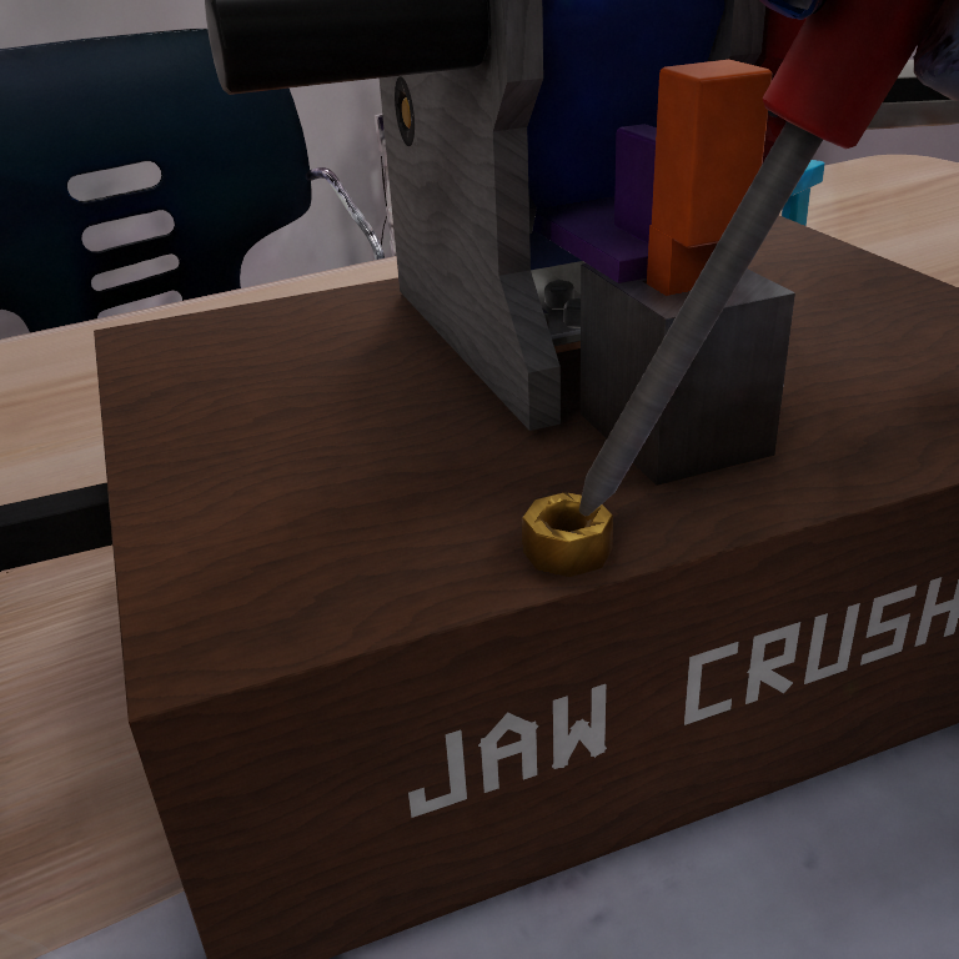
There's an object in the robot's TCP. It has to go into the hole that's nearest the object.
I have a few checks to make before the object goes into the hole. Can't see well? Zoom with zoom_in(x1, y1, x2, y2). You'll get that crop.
zoom_in(450, 370, 690, 610)
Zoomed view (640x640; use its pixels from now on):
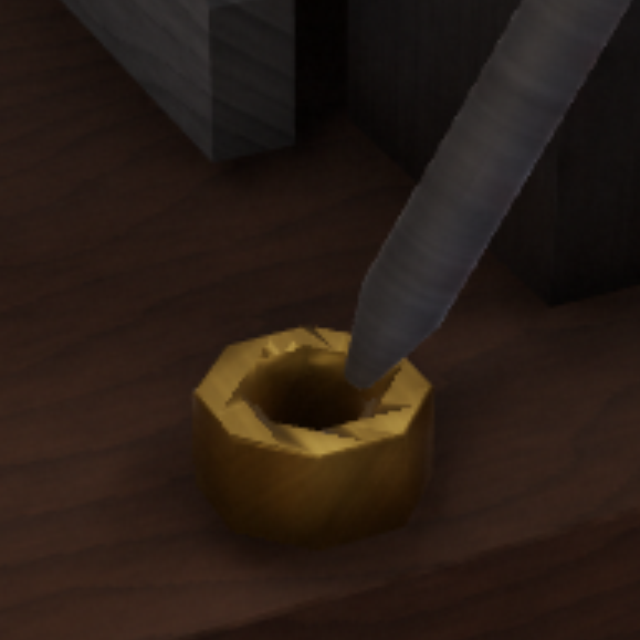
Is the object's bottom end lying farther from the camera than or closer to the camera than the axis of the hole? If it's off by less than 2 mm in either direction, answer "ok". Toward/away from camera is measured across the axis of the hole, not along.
closer
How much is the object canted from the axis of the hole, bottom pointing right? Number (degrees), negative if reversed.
-26
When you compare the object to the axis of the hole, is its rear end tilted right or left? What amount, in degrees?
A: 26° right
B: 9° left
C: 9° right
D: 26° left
A
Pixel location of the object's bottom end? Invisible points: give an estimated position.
(355, 382)
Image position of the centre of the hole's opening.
(312, 387)
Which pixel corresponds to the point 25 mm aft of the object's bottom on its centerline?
(527, 85)
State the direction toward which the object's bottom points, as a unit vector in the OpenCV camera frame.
[-0.39, 0.78, 0.48]
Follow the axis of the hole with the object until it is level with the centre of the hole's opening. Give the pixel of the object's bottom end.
(355, 417)
